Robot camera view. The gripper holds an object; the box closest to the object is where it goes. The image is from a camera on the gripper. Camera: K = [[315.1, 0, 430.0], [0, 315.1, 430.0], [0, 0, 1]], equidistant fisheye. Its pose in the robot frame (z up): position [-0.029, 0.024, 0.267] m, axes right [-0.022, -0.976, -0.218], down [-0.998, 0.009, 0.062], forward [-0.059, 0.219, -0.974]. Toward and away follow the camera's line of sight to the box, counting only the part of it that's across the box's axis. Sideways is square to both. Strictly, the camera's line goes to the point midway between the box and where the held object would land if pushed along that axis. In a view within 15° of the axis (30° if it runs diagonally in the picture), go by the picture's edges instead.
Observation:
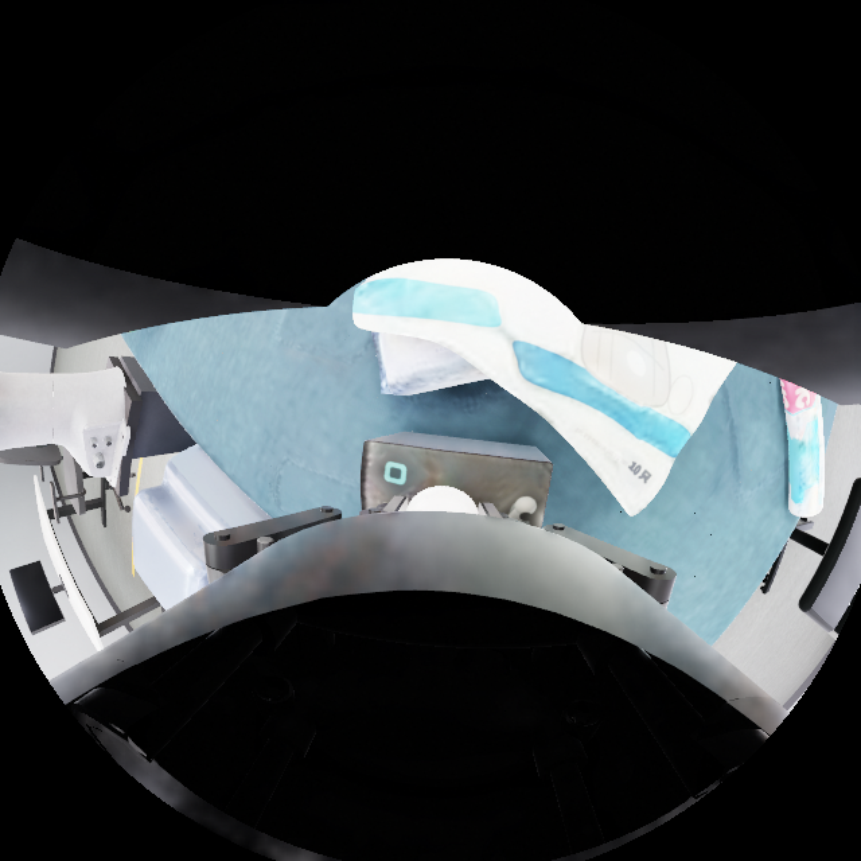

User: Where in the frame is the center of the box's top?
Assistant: (444, 536)

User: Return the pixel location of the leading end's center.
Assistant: (441, 518)

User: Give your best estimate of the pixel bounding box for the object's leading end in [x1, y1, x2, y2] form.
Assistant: [405, 485, 478, 548]

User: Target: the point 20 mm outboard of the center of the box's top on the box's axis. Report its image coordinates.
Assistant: (437, 550)

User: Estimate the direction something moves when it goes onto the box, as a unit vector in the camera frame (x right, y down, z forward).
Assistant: [0.22, -0.06, 0.97]

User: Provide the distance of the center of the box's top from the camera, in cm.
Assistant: 18.5 cm

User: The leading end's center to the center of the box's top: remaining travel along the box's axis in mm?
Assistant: 10.0 mm

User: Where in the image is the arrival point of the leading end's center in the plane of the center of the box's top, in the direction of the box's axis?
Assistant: (445, 513)

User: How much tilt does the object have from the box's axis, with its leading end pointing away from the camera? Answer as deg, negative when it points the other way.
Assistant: -6

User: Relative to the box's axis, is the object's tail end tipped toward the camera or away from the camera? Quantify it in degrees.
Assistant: Away, 6°

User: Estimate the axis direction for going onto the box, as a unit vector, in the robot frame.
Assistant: [0.00, 0.00, -1.00]

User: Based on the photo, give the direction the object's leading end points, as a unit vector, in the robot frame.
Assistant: [0.19, 0.15, -0.97]

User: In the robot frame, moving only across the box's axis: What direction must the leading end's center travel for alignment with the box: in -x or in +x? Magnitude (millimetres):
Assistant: -x, 14.2 mm

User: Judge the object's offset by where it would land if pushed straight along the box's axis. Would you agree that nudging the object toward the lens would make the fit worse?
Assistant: Yes

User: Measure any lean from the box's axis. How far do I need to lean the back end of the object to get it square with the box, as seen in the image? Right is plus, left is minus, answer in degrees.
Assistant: -12°

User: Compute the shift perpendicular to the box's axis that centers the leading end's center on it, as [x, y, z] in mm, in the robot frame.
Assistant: [-14.2, 0.8, 0.0]
